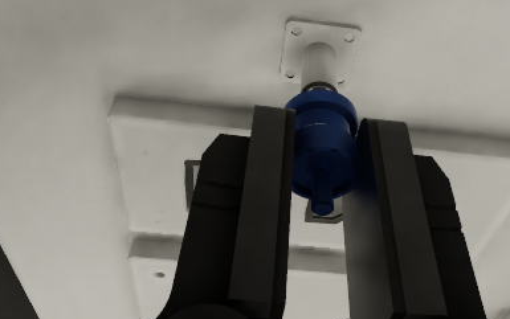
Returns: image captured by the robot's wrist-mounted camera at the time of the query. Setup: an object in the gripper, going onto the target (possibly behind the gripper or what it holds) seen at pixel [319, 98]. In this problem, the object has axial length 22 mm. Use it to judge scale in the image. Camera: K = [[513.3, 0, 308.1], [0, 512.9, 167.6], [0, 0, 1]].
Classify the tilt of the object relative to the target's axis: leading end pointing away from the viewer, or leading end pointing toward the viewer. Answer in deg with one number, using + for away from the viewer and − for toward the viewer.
1
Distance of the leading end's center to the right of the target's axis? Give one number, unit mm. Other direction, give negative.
0
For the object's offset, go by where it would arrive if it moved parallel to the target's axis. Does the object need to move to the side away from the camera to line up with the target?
Yes
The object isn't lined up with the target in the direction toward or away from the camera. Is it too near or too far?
Too near
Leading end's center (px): [319, 118]
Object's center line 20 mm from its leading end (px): [320, 198]
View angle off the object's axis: 41°
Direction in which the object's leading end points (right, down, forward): [0.00, -0.72, 0.69]
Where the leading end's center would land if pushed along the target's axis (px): [318, 71]
